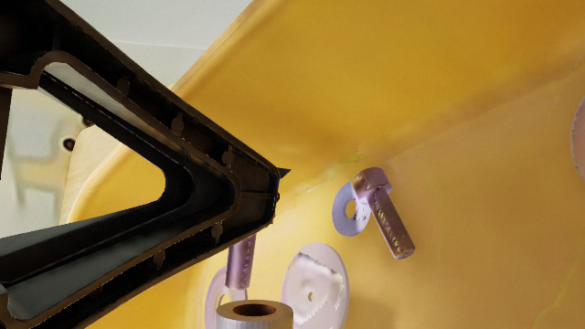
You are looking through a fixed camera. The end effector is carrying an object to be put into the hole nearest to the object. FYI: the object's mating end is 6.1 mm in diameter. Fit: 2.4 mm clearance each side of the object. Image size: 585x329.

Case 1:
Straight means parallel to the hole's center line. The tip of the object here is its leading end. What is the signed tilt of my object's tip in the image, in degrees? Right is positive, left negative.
-7°
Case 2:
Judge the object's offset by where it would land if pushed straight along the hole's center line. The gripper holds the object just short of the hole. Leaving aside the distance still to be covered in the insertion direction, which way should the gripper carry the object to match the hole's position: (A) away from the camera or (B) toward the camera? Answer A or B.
A
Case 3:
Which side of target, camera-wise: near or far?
Near.
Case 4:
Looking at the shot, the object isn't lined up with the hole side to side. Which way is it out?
Left
